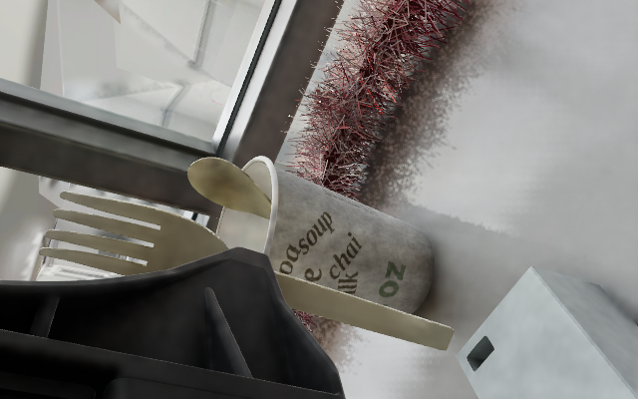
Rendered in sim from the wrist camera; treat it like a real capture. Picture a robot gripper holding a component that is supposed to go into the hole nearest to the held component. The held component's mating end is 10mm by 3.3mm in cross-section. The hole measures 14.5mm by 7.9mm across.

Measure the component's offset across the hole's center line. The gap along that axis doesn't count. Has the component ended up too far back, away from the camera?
Yes

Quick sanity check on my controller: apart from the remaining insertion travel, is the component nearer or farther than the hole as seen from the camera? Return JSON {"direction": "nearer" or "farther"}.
{"direction": "farther"}

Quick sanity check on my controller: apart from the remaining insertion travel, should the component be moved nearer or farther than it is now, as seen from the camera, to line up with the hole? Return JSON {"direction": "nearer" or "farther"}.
{"direction": "nearer"}

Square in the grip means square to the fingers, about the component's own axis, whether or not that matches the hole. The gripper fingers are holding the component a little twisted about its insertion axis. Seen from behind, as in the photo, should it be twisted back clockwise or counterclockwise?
Clockwise

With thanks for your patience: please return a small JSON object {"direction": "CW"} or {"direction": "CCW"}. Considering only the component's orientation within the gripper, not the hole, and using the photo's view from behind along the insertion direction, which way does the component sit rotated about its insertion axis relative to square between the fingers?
{"direction": "CCW"}

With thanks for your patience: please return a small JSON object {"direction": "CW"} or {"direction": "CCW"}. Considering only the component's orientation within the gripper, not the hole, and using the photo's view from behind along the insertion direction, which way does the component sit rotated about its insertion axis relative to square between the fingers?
{"direction": "CCW"}

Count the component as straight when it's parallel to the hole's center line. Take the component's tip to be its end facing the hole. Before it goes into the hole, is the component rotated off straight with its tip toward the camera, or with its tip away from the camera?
It's rotated with its tip toward the camera.

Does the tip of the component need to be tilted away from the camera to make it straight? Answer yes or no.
yes

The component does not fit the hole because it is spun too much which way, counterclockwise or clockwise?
counterclockwise

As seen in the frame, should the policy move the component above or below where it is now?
Below

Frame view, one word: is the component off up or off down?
up

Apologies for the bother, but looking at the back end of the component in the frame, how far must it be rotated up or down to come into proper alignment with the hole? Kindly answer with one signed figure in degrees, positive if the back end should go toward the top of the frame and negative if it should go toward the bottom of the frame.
-5°

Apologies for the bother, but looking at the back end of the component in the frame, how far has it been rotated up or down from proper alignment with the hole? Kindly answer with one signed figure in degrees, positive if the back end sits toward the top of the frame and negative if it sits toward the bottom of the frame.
+5°

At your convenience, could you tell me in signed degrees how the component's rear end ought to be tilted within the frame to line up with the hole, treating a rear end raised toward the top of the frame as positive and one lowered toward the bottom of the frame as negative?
-5°
